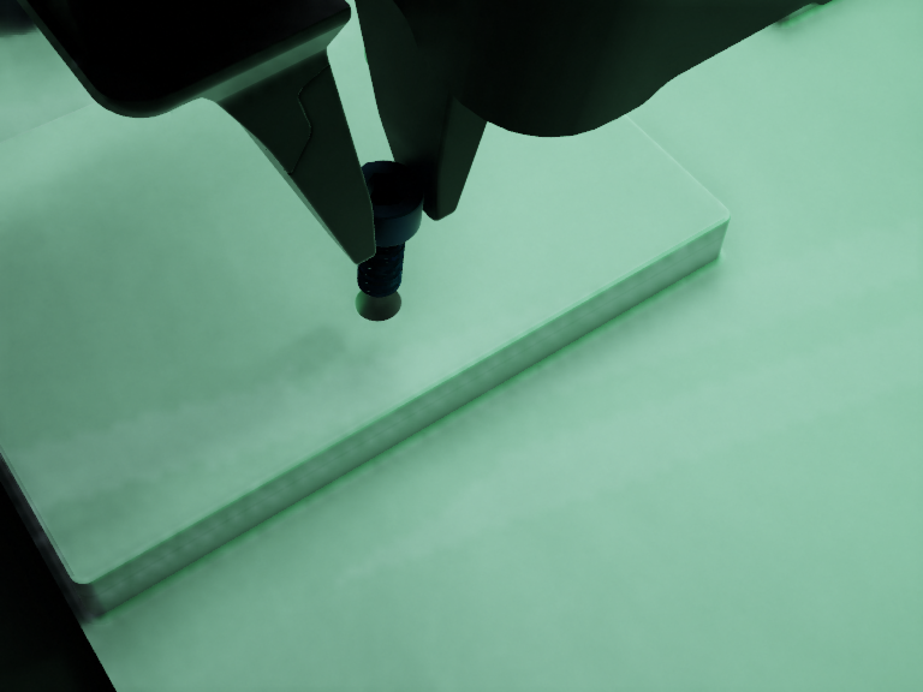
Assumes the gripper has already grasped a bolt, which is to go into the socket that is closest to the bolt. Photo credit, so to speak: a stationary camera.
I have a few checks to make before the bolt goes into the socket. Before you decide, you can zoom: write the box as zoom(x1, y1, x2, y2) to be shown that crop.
zoom(220, 90, 510, 380)
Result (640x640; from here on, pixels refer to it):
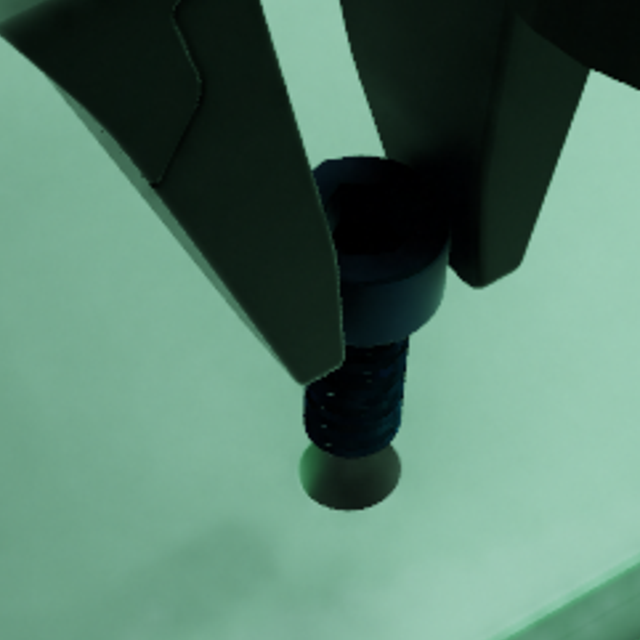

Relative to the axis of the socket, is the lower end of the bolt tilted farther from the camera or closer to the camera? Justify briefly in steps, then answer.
If it were straight, the bolt would be seen about 38° from end-on
It's seen about 34° from end-on
Its top leans 38 - 34 = 4° closer to the camera, so its lower end points farther from the camera
Answer: farther

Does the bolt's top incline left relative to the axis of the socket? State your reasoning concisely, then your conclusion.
Lower end at (351, 421)
20 mm back along its center line: (360, 280)
If it were straight, that would be at (343, 263)
The difference has a component of 16.6 px right
At about 12.71 px/mm, that's 16.6 / 12.71 = 1.3 mm
Its top leans asin(1.3 / 20) = 4° that way, so its lower end points left
Answer: no

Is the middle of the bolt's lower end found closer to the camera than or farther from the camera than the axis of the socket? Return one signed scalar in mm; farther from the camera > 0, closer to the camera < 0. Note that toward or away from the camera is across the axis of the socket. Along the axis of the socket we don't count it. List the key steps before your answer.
Lower end at (351, 421), socket at (349, 469)
Gap along the axis ≈ 12.2 mm
Pushed straight in, it lands at (356, 506)
Its miss has a component of 37.9 px closer to the camera
Scale that way ≈ 8.97 px/mm
Offset = 37.9 / 8.97 = 4.2 mm
Answer: -4.2

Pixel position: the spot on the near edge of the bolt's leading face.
(353, 462)

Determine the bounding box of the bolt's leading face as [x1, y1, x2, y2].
[303, 381, 400, 461]

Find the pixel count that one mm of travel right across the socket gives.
11.2

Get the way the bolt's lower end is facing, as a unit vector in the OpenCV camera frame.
[-0.09, 0.51, 0.86]
